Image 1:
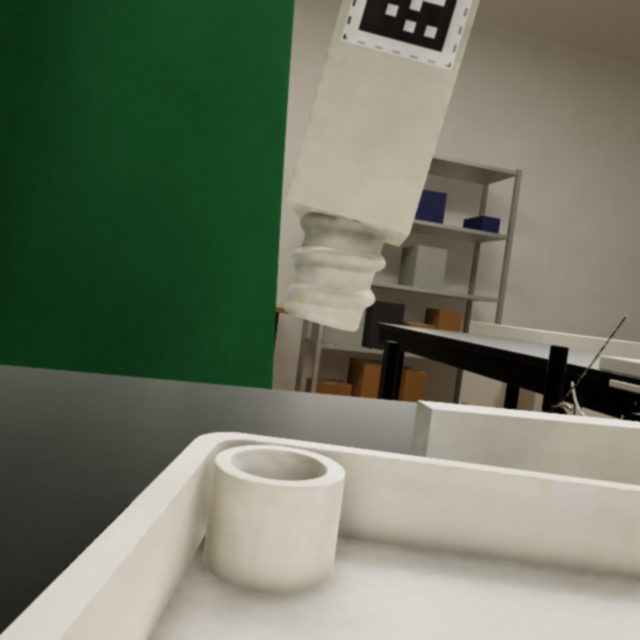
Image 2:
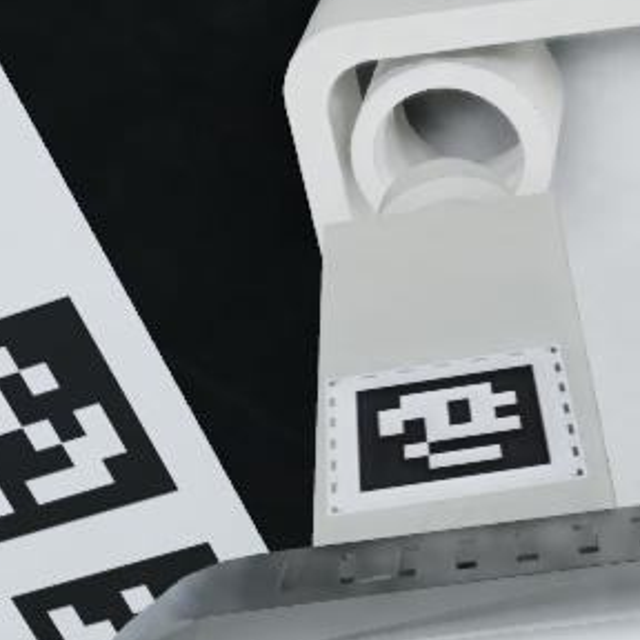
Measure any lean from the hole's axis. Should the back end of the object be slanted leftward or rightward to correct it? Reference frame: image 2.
It should be slanted leftward.
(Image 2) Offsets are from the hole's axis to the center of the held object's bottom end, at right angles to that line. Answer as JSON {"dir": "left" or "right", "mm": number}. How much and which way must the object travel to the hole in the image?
{"dir": "left", "mm": 2.2}
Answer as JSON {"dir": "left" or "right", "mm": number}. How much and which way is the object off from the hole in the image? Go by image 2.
{"dir": "right", "mm": 2.2}
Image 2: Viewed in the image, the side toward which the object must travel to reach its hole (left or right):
Left
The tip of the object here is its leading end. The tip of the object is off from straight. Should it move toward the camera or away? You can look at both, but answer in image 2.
toward
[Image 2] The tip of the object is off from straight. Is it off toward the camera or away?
away
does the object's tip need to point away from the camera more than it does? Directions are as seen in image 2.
no
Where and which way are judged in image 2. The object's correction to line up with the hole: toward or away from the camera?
Away
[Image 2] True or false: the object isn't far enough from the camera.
True
